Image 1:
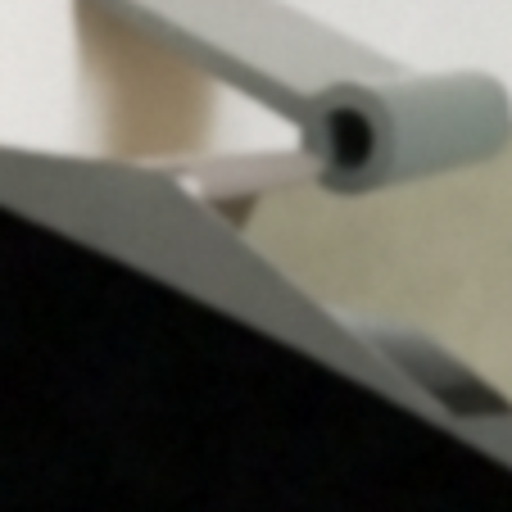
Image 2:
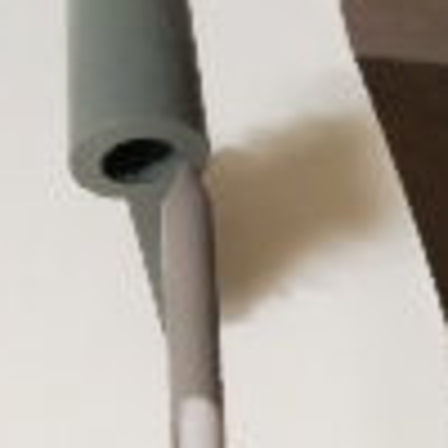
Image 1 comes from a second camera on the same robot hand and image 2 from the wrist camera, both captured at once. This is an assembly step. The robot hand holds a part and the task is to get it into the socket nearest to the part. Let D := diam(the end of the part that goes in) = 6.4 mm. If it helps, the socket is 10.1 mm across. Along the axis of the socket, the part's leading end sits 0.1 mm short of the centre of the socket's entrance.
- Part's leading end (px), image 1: (321, 165)
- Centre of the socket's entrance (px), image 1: (345, 138)
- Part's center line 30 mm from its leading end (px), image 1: (218, 176)
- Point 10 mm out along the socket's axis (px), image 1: (312, 144)
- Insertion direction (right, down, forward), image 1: [0.61, 0.00, 0.79]
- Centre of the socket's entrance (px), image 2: (140, 162)
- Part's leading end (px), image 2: (186, 164)
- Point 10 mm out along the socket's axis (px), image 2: (144, 215)
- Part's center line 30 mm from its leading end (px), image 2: (193, 342)
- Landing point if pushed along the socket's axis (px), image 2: (186, 164)
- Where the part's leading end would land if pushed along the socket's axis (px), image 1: (322, 165)
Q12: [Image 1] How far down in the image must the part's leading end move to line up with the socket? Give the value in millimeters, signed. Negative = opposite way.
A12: -3.4
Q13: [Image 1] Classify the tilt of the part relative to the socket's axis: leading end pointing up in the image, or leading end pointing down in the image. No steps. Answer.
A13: Down
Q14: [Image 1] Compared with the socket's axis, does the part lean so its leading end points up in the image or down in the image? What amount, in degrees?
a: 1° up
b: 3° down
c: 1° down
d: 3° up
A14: b
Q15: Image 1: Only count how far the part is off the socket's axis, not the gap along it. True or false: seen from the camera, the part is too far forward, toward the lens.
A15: False
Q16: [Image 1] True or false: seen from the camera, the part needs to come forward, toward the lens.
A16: True
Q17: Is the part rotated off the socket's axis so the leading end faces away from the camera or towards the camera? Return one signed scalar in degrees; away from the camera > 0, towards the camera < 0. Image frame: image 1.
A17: +2
